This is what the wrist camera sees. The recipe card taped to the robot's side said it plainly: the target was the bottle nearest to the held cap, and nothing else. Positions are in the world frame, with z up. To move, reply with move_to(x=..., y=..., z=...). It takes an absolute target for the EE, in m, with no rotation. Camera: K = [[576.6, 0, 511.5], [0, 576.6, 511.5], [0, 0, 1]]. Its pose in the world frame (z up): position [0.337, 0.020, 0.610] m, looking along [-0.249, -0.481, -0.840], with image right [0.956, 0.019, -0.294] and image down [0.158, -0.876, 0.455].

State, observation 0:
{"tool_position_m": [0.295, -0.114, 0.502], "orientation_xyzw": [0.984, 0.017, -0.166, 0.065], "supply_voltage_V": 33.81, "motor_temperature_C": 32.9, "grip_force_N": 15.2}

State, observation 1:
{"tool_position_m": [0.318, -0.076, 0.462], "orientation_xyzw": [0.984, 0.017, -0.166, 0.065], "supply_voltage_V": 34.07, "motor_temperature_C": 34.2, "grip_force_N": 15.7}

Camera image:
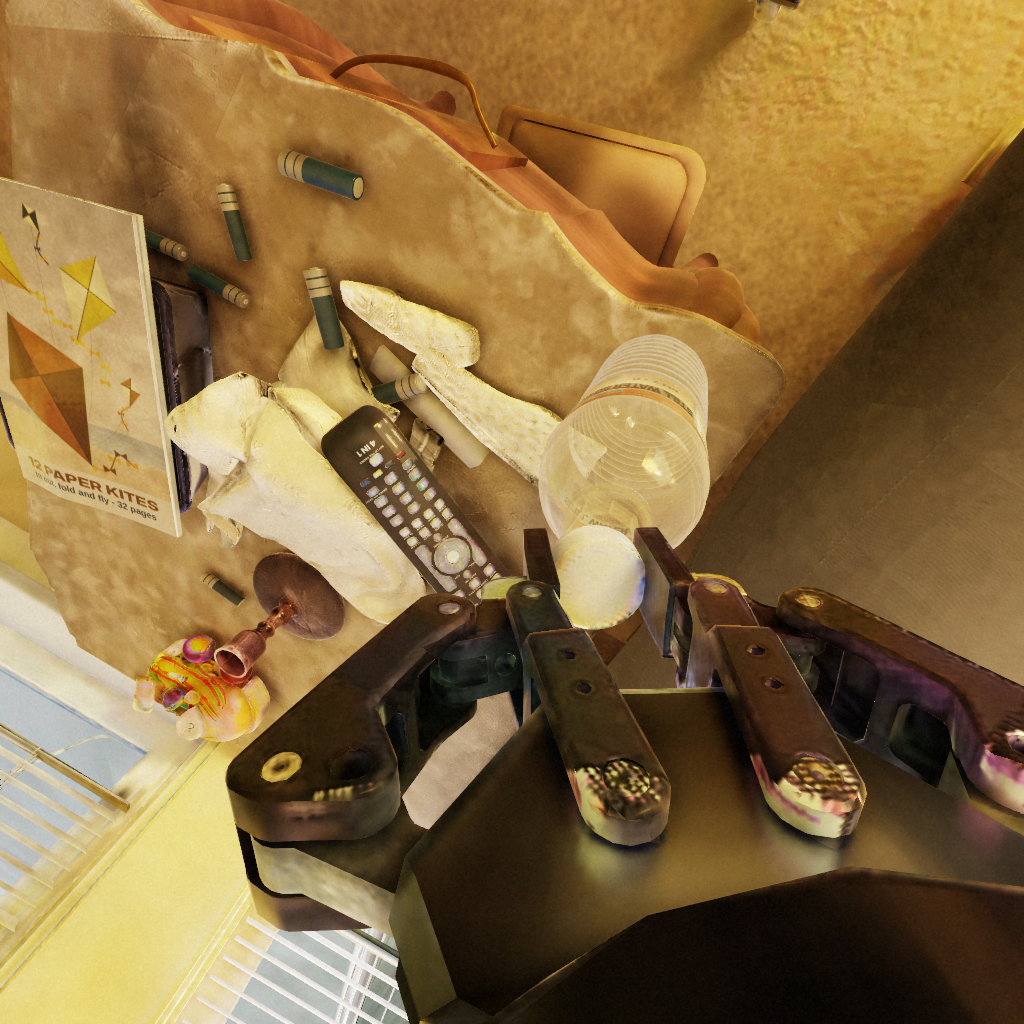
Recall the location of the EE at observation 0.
[0.295, -0.114, 0.502]
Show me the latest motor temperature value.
34.2 C
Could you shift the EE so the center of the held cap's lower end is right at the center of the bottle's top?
move_to(x=0.318, y=-0.076, z=0.445)
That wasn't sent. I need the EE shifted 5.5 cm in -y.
move_to(x=0.318, y=-0.131, z=0.462)
